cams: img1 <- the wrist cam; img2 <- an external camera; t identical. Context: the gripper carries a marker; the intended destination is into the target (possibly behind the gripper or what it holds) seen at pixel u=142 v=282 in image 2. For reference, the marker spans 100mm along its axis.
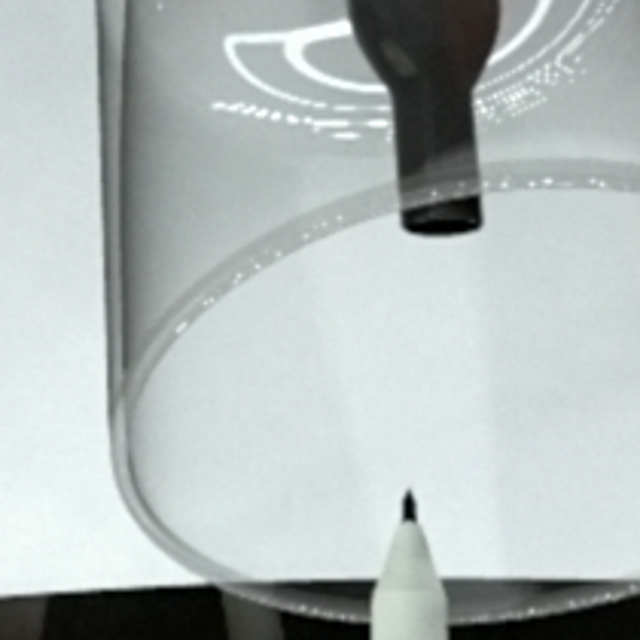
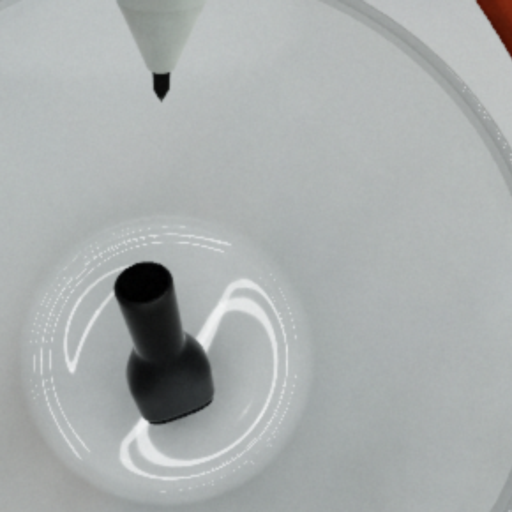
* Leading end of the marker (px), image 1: [408, 485]
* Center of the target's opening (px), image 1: [442, 227]
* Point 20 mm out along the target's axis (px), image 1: [454, 379]
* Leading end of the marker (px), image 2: [161, 102]
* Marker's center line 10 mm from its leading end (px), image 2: [161, 28]
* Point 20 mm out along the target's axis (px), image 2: [115, 191]
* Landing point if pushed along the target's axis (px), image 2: [193, 287]
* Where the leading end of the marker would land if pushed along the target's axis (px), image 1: [389, 217]
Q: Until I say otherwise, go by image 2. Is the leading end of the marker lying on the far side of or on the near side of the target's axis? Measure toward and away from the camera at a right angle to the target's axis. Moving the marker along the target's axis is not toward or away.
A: Near side
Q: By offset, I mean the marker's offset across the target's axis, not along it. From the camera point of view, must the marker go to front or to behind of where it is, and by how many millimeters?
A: To behind, 3.6 mm
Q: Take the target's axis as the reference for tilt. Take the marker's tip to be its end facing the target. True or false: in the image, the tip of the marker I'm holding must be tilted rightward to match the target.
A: True
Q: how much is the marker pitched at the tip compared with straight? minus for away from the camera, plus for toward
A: -10.8°
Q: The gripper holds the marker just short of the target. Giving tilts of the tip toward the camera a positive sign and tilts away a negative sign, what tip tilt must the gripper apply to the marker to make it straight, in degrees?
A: +10.8°
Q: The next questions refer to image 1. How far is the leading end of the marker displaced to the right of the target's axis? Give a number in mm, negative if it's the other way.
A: -6.3
